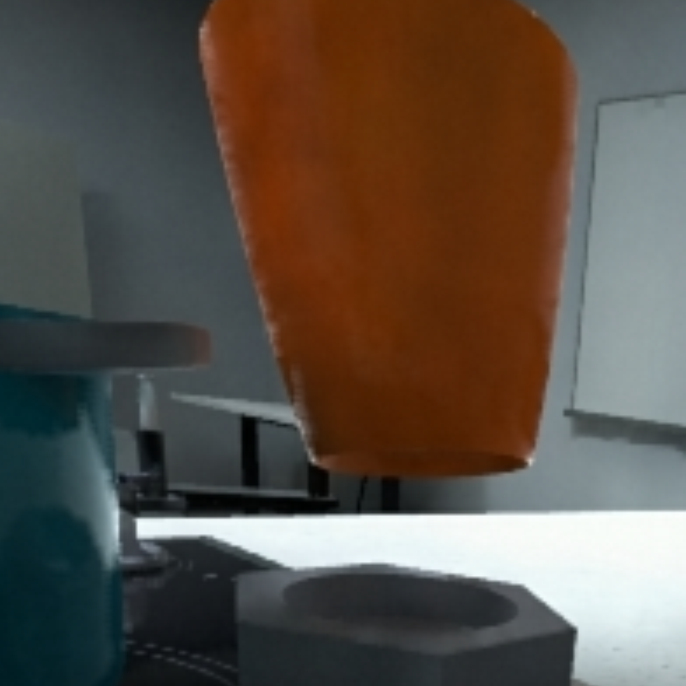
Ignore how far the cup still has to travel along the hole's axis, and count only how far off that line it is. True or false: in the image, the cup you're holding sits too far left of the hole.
False
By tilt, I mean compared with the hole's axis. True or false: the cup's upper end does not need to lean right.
false
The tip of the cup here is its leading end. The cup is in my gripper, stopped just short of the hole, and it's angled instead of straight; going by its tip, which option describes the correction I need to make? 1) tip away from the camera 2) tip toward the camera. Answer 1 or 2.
1
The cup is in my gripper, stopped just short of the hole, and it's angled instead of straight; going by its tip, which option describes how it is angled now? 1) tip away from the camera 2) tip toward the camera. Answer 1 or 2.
2
